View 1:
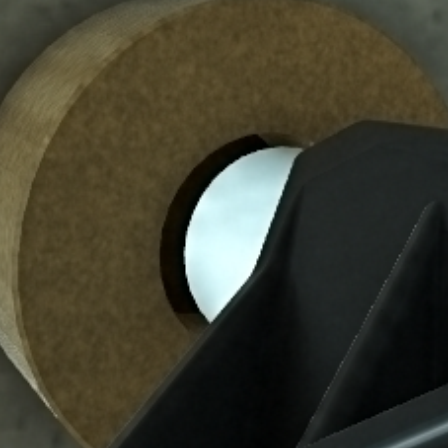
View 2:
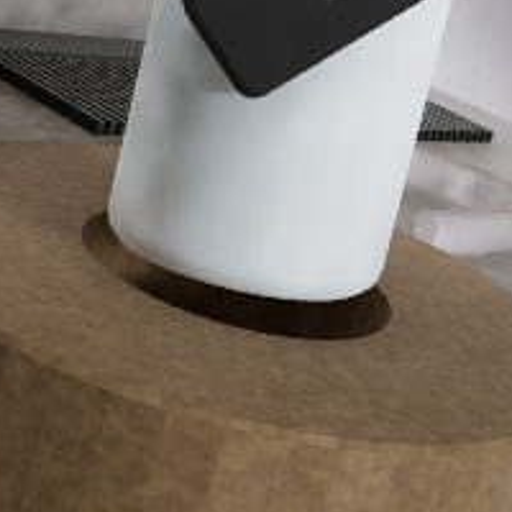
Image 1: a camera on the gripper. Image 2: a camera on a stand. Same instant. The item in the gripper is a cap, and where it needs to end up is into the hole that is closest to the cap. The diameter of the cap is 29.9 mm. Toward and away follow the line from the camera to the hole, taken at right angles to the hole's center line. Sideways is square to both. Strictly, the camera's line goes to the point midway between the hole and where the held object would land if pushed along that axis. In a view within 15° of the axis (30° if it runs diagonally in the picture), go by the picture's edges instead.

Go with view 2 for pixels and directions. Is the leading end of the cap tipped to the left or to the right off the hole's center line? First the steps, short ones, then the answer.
Leading end at [241, 257]
10 mm back along its center line: [263, 168]
If it were straight, that would be at [267, 170]
The difference has a component of 5.0 px to the left
At about 9.44 px/mm, that's 5.0 / 9.44 = 0.5 mm
Its back end leans asin(0.5 / 10) = 3° that way, so its leading end points to the right
So: right
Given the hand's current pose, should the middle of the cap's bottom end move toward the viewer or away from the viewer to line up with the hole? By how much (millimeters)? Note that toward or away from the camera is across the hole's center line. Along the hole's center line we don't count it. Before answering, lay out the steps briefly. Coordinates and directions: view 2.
View 2: leading end at [241, 257], hole at [239, 268]
View 1: leading end at [268, 242], hole at [265, 244]
Let g be the gap along the axis, d the offset away from view 2's camera, and s the offset to the right in view 2
s ≈ -0.1 mm
In view 2 it looks 1.3 mm out along the axis: 0.95 g + 0.32 d = 1.3
In view 1 it looks 0.2 mm out along the axis: 0.46 g + 0.75 d - 0.48 s = 0.2
Solving: g = 1.6 mm, d = -0.8 mm
So: away, 0.8 mm
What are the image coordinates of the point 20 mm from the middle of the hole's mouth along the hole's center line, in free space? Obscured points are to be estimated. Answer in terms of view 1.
[325, 272]
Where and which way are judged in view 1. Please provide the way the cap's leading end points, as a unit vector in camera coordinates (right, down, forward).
[-0.51, -0.02, 0.86]
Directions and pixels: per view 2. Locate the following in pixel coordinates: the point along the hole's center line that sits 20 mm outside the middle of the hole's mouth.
[291, 95]
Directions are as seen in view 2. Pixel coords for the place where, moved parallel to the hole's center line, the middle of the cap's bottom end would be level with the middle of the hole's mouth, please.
[237, 270]
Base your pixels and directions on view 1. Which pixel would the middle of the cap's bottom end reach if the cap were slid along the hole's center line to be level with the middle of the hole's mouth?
[264, 240]
